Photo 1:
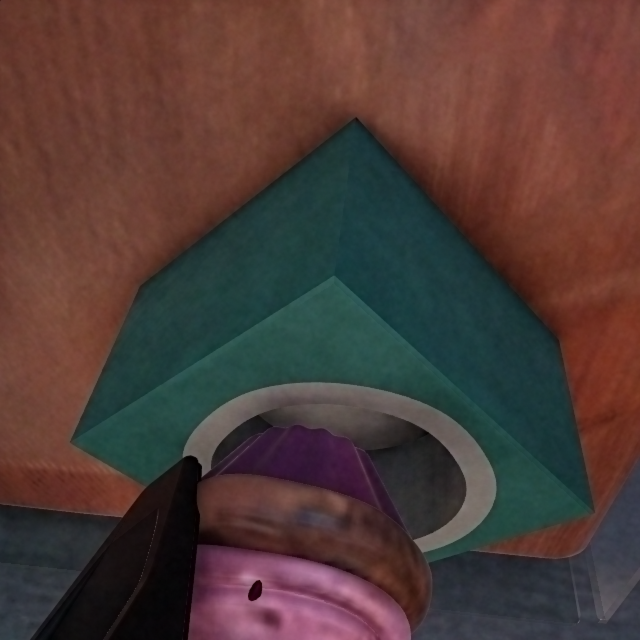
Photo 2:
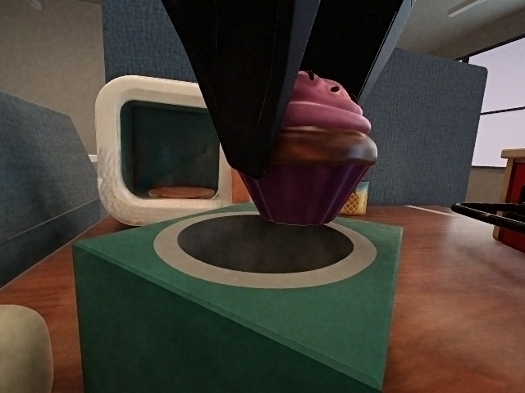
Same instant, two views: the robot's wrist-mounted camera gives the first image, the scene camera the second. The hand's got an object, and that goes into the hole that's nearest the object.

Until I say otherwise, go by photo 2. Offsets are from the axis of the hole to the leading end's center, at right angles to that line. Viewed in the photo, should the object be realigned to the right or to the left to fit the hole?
Left
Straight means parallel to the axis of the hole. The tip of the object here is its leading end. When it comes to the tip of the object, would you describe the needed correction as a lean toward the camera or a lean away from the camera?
Away
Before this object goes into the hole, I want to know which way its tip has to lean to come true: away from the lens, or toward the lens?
Away from the lens
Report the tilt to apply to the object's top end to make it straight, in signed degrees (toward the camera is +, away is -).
+3°
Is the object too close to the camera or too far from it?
Too far
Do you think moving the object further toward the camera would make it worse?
No
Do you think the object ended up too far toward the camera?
No
